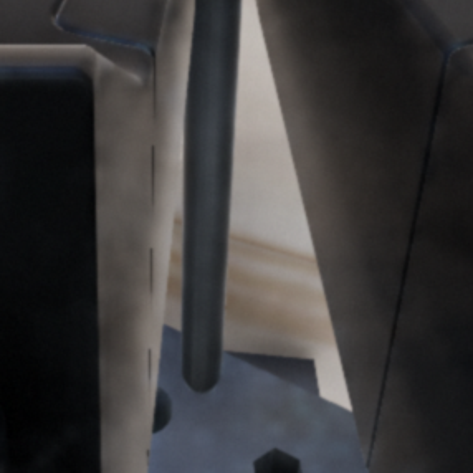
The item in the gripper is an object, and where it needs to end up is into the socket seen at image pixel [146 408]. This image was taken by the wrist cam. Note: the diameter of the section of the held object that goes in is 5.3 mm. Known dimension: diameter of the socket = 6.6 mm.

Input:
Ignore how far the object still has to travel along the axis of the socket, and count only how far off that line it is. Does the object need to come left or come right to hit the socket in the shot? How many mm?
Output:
Left, 6.7 mm
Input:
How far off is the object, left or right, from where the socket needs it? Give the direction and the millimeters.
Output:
6.7 mm right
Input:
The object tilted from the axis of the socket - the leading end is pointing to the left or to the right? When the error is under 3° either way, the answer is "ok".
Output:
ok
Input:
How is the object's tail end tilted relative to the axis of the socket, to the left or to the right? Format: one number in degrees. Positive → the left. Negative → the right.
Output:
1
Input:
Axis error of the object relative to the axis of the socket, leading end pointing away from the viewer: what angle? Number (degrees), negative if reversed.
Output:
-11
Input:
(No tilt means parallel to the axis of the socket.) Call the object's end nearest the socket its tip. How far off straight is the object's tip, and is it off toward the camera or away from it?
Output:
11°, toward the camera
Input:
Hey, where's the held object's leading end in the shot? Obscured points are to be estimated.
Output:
(200,385)
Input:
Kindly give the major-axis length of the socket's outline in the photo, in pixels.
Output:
53
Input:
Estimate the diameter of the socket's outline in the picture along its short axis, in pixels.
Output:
50
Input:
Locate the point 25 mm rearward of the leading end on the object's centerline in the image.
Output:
(205,229)
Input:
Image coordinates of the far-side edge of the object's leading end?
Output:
(201,370)
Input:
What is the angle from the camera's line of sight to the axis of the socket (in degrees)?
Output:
28
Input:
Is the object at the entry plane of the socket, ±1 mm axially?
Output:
no
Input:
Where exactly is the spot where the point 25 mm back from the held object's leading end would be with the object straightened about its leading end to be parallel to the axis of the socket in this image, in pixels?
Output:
(208,264)
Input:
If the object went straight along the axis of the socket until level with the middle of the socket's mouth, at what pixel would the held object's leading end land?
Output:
(199,414)
